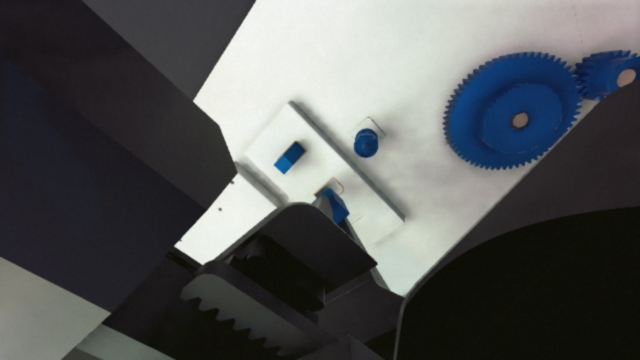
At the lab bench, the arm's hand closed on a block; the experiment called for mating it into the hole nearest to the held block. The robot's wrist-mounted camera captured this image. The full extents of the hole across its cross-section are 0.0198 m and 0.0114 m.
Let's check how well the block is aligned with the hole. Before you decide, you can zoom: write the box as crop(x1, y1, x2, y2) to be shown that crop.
crop(280, 150, 380, 250)
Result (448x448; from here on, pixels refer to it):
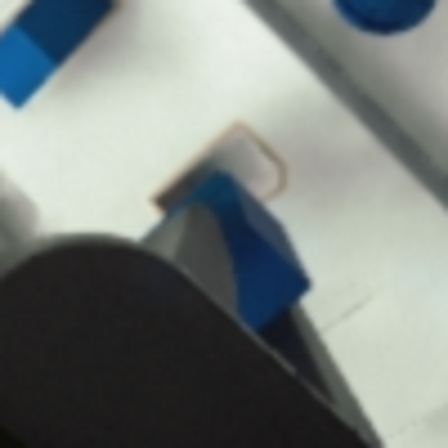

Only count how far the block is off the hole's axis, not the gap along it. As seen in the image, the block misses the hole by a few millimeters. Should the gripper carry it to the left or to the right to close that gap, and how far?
To the right, 2.2 mm

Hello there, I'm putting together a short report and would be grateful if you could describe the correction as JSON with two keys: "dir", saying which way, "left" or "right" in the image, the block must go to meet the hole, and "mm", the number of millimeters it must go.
{"dir": "right", "mm": 2.2}

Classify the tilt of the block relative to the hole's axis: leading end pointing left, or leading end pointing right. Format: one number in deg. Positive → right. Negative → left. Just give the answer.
-14.3

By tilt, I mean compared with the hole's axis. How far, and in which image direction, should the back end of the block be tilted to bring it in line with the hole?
14.3° to the left

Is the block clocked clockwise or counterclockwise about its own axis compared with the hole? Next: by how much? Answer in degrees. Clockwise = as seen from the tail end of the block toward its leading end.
clockwise, 2.2 degrees

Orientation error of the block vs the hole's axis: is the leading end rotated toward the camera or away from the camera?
away

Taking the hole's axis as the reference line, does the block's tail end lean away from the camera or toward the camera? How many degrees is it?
toward, 9.4 degrees

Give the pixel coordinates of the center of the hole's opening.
(220,190)

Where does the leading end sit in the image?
(194,223)

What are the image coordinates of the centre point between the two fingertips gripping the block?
(203,262)

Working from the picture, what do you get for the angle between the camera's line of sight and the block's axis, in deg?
25.8 degrees

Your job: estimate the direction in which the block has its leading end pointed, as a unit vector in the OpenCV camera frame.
[-0.10, -0.34, 0.93]

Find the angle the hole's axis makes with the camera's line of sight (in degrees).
29.1 degrees

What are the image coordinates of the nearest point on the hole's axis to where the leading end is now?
(206,235)

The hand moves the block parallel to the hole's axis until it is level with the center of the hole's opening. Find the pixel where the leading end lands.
(208,180)

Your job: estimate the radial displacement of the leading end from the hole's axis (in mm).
2.5 mm
